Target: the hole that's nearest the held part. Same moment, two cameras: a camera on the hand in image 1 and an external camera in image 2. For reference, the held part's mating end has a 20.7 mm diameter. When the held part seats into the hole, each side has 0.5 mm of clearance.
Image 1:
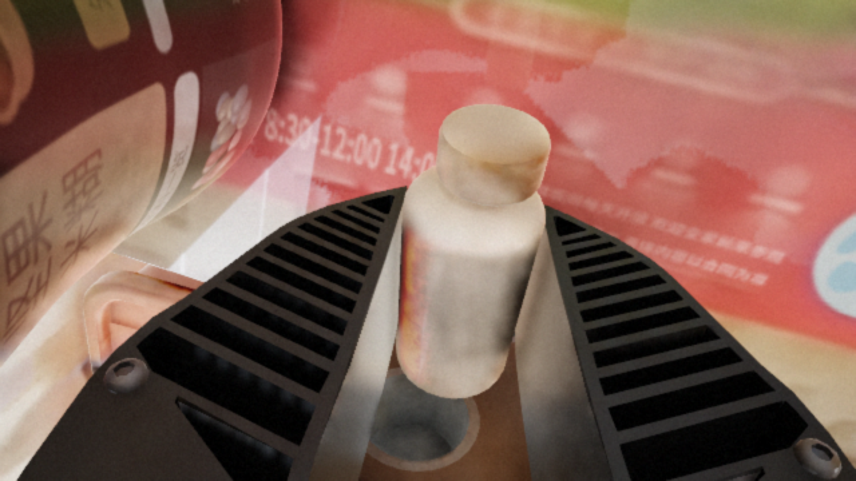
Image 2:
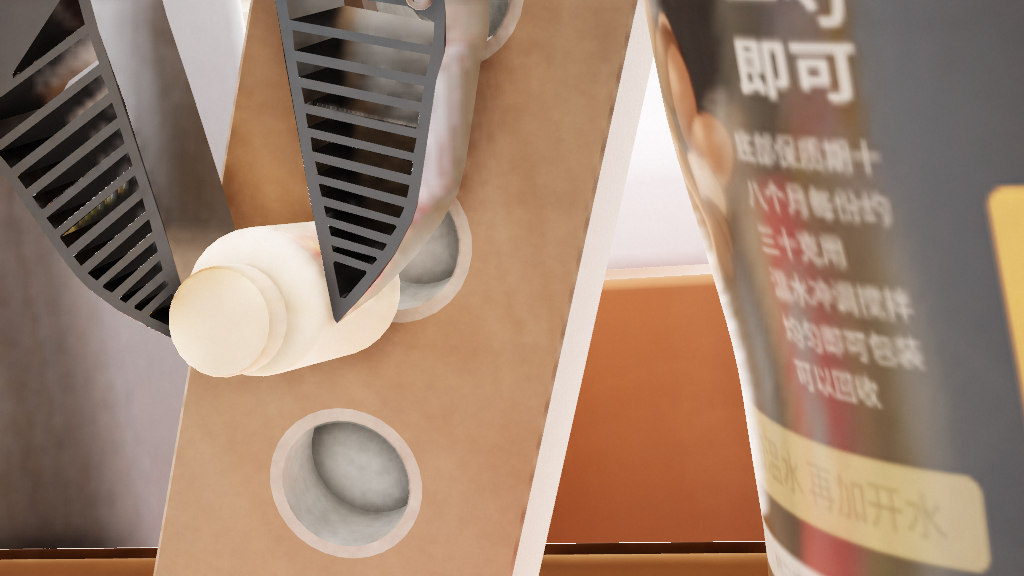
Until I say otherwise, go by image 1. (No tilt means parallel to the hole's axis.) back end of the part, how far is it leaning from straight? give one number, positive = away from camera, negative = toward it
-11.0°
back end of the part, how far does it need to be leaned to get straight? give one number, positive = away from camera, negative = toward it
+11.0°
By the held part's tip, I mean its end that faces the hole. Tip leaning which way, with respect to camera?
Away from the camera.
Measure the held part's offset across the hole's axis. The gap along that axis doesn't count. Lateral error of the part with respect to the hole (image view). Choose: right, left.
Right
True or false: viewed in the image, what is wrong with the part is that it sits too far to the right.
True
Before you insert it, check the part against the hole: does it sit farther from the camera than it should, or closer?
Farther
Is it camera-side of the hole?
No.
